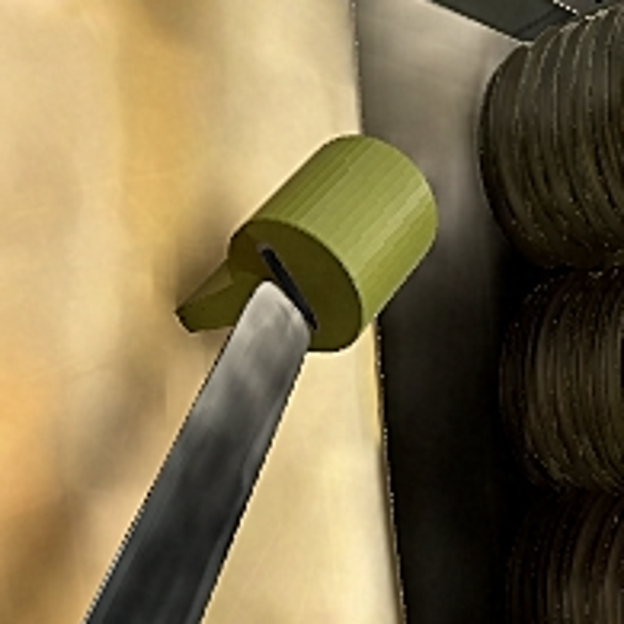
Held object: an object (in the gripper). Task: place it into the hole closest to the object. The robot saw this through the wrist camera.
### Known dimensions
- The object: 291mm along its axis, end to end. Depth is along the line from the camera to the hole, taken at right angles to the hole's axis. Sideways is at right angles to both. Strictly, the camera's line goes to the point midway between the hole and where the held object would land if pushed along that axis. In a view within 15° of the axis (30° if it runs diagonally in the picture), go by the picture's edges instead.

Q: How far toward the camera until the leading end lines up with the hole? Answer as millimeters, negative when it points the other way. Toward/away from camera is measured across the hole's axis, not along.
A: -8
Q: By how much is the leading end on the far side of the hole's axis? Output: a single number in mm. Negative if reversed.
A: -8
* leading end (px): [289, 301]
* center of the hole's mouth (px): [292, 291]
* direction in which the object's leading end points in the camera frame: [0.36, -0.83, 0.43]
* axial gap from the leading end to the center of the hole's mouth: 10 mm
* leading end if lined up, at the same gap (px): [274, 311]
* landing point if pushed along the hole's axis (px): [307, 280]
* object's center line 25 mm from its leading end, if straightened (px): [238, 358]
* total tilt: 14°
